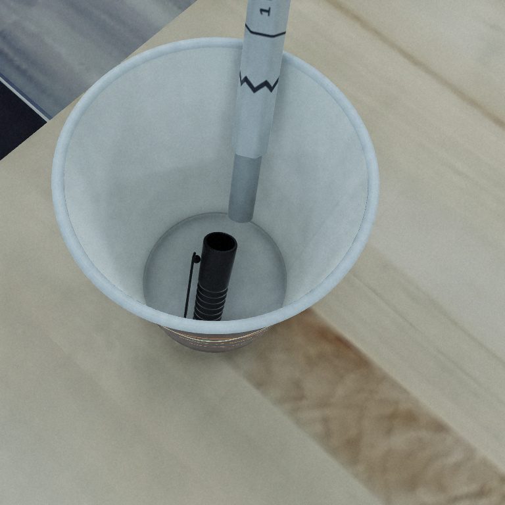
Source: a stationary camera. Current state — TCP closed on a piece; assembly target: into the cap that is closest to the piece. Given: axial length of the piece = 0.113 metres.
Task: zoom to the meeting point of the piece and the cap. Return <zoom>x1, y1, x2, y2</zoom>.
<zoom>160, 90, 340, 270</zoom>
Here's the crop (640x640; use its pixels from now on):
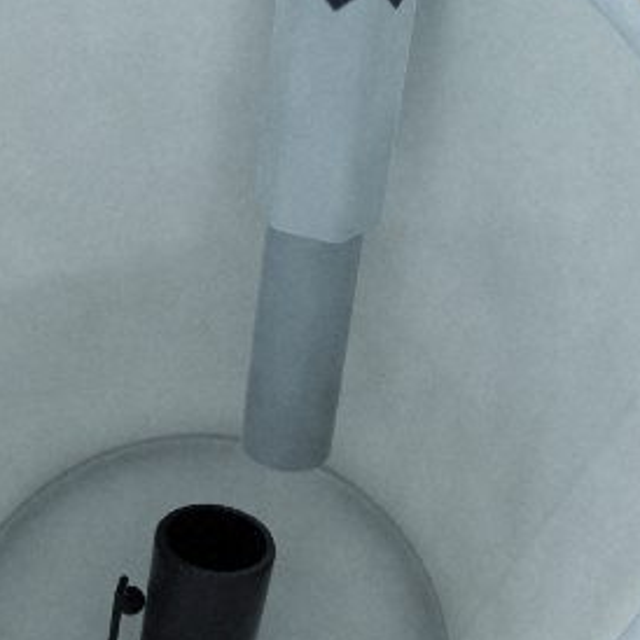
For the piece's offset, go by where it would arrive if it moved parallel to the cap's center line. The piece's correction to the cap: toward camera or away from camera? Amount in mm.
Toward camera, 2.3 mm.
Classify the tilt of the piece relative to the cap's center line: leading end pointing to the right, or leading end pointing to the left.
Right
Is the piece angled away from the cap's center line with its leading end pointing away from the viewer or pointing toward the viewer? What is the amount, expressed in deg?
Away, 4°
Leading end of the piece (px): [286, 443]
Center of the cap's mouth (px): [216, 539]
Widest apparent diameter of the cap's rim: 103 px
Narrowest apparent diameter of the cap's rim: 61 px
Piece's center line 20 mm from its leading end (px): [309, 271]
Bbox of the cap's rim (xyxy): [165, 508, 266, 571]
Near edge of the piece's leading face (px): [281, 471]
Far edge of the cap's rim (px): [222, 509]
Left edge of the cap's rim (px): [165, 530]
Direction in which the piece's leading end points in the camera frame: [-0.12, 0.74, 0.66]
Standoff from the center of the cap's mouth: 11.4 mm
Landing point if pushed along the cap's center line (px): [268, 535]
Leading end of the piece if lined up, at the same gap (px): [232, 446]
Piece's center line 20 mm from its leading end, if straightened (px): [321, 265]
